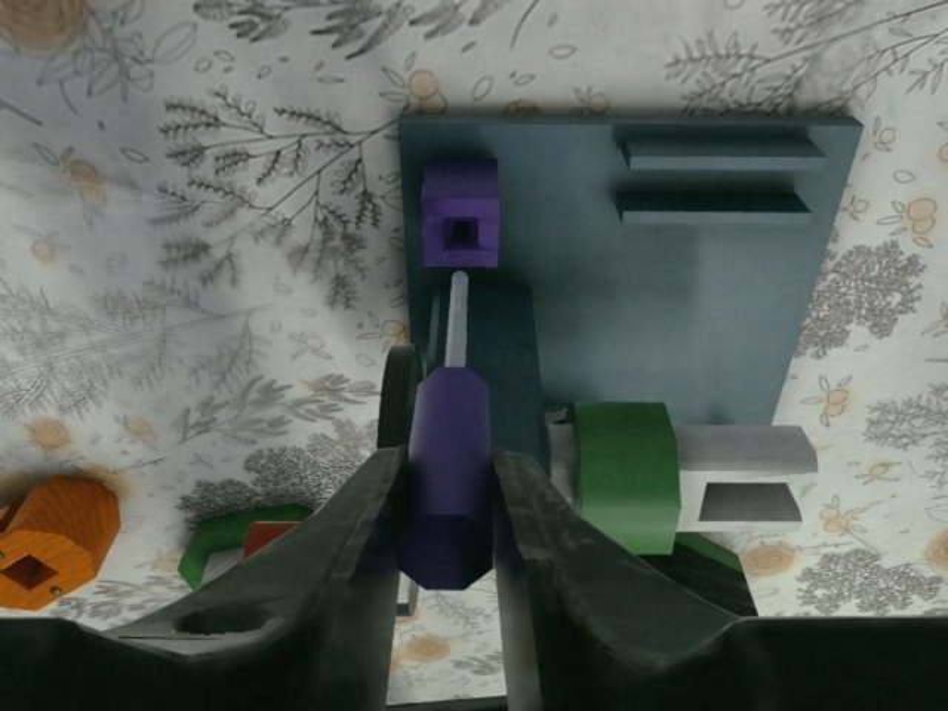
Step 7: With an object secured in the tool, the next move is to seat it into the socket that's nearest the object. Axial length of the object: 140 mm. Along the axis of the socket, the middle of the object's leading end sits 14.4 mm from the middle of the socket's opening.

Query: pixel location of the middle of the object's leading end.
(460, 276)
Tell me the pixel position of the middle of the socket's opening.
(460, 233)
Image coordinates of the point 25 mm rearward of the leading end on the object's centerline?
(458, 303)
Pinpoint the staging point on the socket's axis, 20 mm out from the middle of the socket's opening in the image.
(459, 262)
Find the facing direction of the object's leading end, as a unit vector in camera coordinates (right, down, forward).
[0.00, -0.42, 0.91]
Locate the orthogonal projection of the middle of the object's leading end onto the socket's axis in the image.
(459, 254)
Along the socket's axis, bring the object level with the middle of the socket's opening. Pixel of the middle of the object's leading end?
(461, 255)
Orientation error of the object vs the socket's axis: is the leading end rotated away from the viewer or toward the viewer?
away
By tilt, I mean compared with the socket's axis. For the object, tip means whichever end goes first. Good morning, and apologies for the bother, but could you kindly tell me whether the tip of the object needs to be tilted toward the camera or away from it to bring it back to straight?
Toward
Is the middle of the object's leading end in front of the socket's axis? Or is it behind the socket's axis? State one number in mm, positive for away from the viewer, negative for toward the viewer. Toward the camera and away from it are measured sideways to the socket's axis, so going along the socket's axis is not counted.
9
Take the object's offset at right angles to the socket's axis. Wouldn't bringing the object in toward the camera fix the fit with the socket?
Yes
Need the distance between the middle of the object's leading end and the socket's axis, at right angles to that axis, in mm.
9
